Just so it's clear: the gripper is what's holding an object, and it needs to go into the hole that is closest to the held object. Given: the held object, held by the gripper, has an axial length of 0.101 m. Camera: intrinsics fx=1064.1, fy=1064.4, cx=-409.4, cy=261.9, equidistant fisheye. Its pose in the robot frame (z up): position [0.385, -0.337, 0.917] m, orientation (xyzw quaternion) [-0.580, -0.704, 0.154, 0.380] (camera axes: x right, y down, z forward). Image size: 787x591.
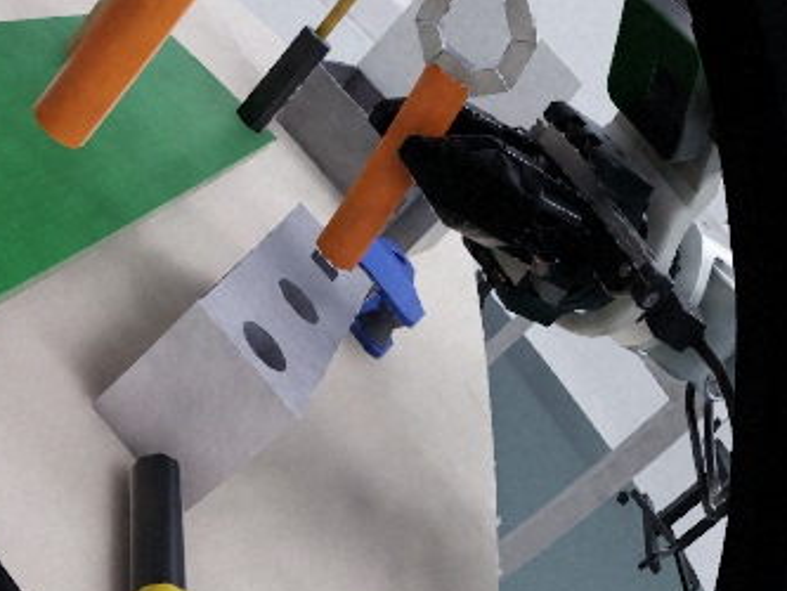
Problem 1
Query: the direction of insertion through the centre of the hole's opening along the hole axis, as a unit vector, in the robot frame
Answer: [0.00, 0.00, -1.00]

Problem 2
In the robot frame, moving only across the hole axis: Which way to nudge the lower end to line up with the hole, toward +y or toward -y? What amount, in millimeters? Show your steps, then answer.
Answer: Move toward the bottom of the picture ≈ 2.2 mm, along [0.80, 0.60, 0.00]
Move away from the viewer ≈ -4.1 mm, along [-0.60, 0.80, 0.00]
y: 2.2 × 0.6 + -4.1 × 0.8 = -2.0 mm
Final answer: -y, 2.0 mm

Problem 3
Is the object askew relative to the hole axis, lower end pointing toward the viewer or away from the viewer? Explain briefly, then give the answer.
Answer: If it were straight, the object would be seen about 74° from end-on
It's seen about 65° from end-on
Its top leans 74 - 65 = 9° toward the viewer, so its lower end points away from the viewer
Final answer: Away

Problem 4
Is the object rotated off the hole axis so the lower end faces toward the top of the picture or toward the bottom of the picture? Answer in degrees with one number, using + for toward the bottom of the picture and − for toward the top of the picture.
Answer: 9

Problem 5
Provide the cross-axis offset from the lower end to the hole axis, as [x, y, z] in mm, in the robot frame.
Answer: [4.2, -2.0, 0.0]

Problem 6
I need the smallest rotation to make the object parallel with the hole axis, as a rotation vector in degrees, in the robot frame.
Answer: [-13, 1, 0]
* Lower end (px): (335, 254)
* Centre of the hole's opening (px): (298, 301)
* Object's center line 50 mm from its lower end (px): (419, 125)
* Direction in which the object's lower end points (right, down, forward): [-0.14, 0.72, 0.68]
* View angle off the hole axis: 71°
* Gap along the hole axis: 18.2 mm
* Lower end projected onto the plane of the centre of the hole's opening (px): (297, 292)
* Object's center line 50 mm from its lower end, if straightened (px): (442, 138)
